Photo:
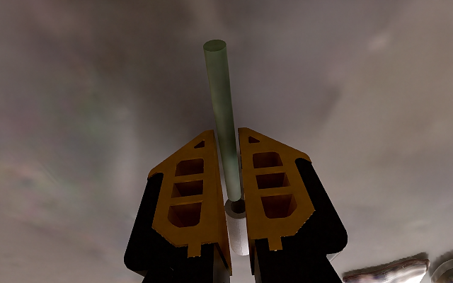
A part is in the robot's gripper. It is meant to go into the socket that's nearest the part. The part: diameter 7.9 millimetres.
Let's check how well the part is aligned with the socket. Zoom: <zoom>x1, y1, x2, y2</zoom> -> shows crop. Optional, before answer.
<zoom>180, 150, 280, 250</zoom>
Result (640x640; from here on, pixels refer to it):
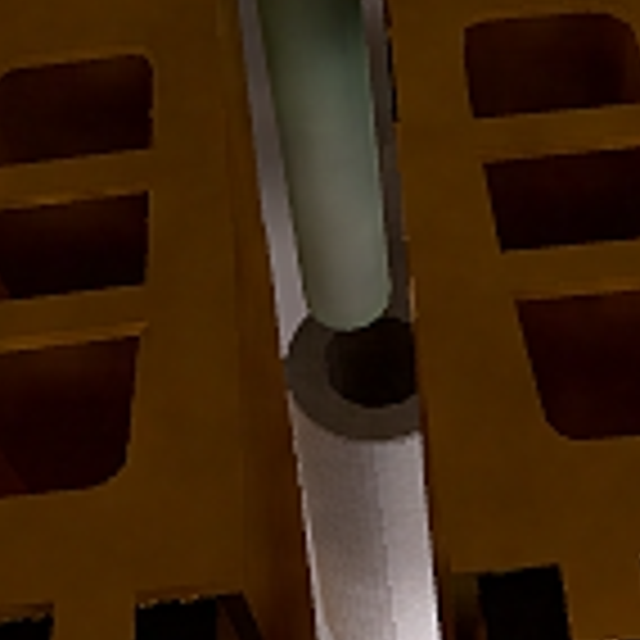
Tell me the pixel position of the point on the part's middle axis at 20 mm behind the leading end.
(330, 164)
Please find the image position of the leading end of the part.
(346, 291)
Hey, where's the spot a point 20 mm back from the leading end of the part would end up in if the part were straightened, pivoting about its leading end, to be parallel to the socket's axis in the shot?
(328, 145)
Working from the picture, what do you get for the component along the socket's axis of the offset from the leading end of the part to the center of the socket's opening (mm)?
9
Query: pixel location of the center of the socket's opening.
(377, 360)
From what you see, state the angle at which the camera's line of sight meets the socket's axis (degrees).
35.6
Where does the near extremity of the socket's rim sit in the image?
(383, 407)
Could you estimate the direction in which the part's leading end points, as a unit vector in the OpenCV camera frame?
[0.09, 0.67, 0.74]
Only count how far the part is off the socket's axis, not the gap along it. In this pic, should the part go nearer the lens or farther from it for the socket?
Nearer
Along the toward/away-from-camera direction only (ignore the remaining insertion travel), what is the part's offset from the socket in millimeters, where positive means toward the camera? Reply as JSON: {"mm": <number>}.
{"mm": -2}
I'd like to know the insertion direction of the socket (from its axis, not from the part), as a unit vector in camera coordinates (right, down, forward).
[0.10, 0.74, 0.66]
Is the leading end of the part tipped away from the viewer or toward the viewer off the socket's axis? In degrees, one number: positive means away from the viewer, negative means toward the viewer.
5.9
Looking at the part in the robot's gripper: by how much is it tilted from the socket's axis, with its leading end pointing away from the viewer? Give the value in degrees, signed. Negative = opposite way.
5.9
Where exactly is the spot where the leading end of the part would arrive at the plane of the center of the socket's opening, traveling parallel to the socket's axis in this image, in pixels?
(353, 348)
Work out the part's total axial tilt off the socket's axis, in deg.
5.9
